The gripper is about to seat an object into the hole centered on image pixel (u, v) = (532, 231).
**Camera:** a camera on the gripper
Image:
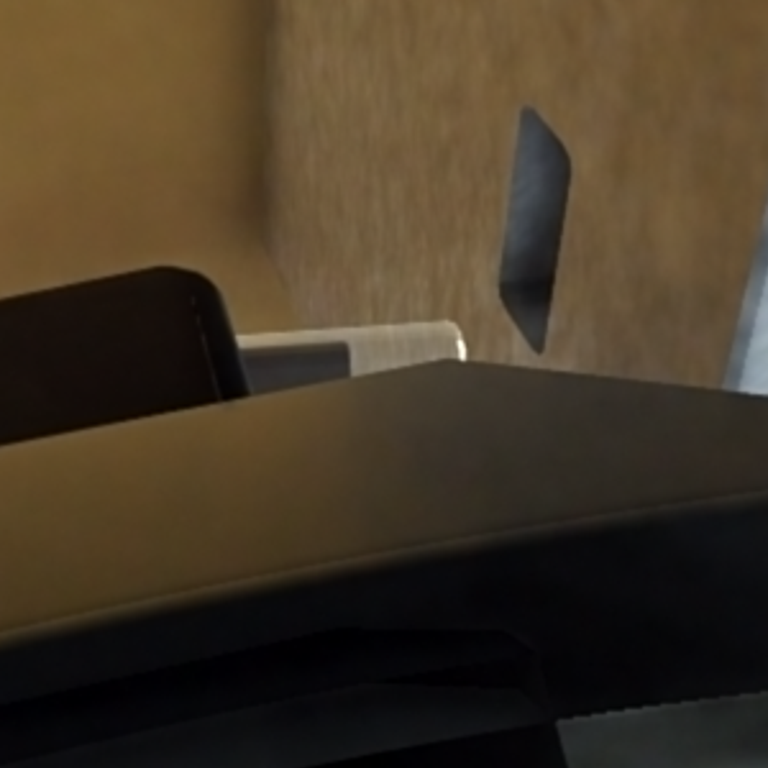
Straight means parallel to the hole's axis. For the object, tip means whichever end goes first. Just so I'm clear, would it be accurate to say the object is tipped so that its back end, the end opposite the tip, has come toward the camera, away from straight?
No

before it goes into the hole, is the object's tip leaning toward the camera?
yes

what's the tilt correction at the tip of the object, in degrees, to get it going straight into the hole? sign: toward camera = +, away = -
-16.0°

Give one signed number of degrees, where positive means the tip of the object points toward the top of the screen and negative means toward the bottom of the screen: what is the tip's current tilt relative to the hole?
-5.1

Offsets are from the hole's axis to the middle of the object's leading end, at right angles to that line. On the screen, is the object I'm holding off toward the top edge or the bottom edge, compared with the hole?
bottom

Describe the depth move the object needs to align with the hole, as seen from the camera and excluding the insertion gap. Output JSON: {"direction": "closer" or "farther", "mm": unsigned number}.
{"direction": "closer", "mm": 6.1}

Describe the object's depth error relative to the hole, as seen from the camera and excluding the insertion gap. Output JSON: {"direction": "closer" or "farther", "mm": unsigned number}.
{"direction": "farther", "mm": 6.1}
